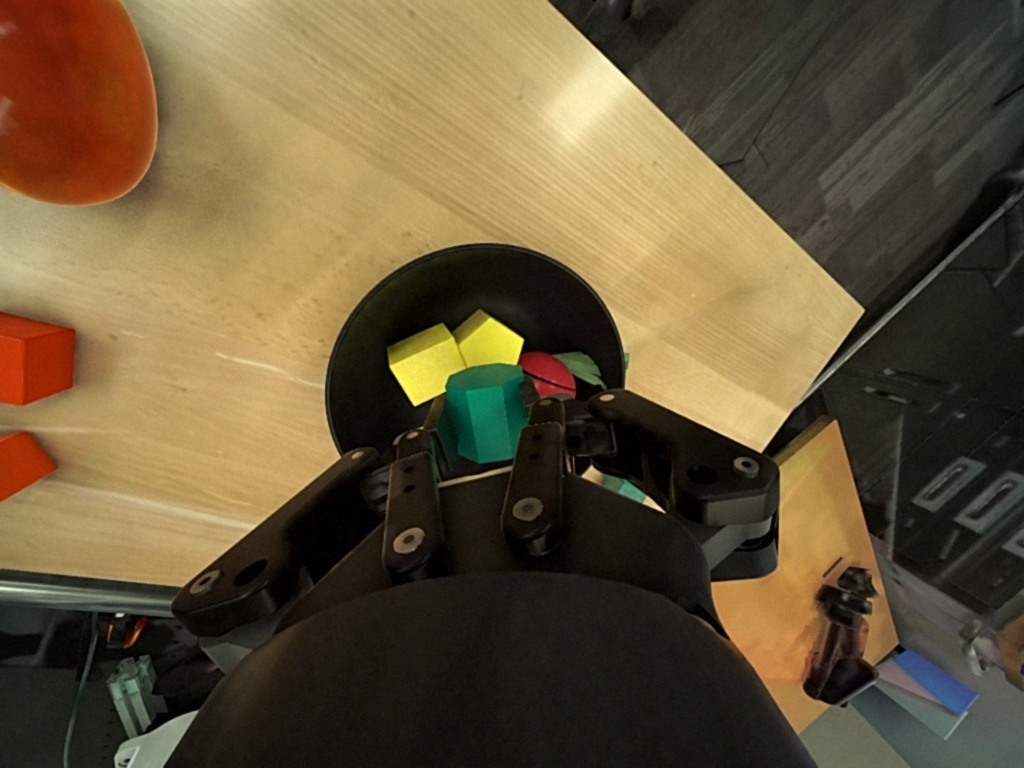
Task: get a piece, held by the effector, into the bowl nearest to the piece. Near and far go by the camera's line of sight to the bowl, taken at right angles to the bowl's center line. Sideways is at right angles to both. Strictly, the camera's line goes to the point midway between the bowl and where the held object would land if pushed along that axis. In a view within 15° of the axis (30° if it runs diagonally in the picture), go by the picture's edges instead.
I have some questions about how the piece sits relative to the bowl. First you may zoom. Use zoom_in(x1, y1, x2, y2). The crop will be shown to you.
zoom_in(150, 40, 730, 620)
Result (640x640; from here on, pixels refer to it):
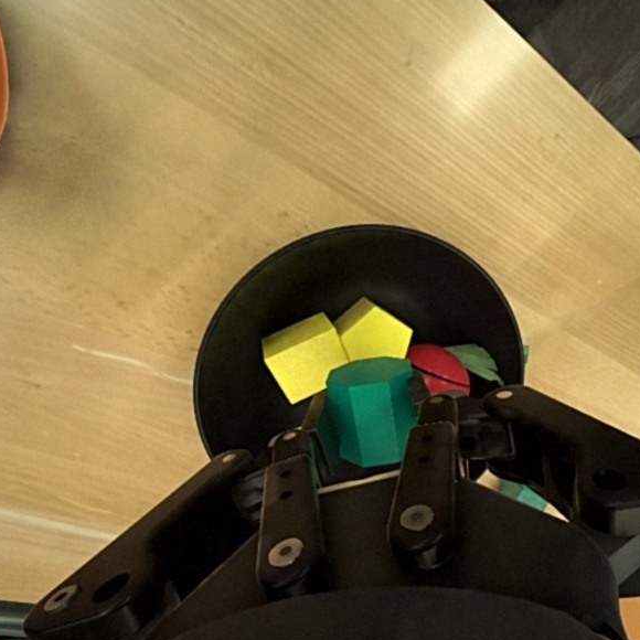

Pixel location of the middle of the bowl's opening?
(377, 401)

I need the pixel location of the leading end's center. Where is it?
(375, 392)

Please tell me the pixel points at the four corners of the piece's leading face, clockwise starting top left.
(350, 360), (388, 355), (398, 423), (363, 428)

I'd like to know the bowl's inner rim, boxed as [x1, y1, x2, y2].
[200, 231, 518, 530]

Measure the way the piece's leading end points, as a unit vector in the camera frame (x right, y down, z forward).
[-0.06, -0.33, 0.94]

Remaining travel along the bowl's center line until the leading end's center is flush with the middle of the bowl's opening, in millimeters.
4.2 mm

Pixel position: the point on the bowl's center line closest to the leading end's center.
(378, 405)

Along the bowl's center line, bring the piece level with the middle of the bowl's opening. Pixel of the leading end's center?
(373, 389)

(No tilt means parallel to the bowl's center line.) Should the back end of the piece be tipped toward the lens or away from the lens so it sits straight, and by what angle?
Away from the lens, 6°

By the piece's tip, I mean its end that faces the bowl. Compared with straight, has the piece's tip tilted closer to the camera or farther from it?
Farther from the camera.

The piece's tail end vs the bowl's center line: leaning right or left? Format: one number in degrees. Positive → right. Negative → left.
-10

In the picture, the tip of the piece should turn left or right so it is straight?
left

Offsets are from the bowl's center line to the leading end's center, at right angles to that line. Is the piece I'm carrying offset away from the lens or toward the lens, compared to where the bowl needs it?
It's offset toward the lens.

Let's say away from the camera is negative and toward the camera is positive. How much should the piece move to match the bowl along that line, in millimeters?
-7.0 mm
